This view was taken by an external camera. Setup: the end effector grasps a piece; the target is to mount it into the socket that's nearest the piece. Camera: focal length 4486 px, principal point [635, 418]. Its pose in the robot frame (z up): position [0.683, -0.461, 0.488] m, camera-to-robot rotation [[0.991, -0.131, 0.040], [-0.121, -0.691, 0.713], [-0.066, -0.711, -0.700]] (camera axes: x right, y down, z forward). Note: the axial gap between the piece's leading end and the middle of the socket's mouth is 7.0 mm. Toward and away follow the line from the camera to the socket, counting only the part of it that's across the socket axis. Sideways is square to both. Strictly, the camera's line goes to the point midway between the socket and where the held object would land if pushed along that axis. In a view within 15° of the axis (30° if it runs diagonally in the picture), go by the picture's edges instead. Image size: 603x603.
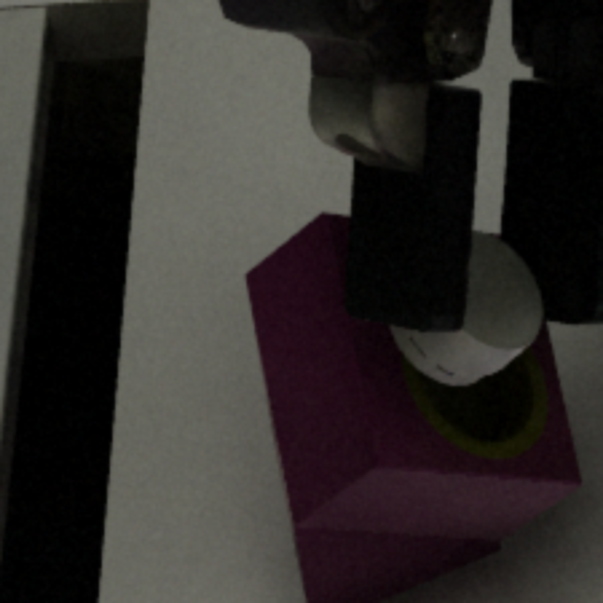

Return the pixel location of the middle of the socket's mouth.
[475, 377]

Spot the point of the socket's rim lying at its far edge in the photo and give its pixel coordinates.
[515, 347]

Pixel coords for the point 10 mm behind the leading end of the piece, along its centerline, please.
[476, 299]

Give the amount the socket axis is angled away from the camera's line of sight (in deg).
45

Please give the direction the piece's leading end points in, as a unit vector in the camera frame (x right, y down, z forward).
[-0.61, 0.43, 0.67]

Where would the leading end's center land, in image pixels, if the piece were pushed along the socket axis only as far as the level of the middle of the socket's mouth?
[414, 346]

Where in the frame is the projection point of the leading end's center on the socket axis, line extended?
[500, 358]

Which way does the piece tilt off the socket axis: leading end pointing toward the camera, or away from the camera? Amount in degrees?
2 degrees toward

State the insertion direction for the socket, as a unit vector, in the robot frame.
[-0.62, 0.28, -0.74]

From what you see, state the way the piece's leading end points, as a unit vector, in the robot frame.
[-0.63, 0.26, -0.73]

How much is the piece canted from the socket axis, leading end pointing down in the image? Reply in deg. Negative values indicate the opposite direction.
0

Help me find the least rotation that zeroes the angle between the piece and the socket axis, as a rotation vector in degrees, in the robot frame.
[1, -1, -1]

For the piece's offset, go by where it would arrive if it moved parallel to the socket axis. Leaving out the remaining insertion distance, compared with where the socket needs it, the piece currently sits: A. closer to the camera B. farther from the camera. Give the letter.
A

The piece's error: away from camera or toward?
Toward the camera.
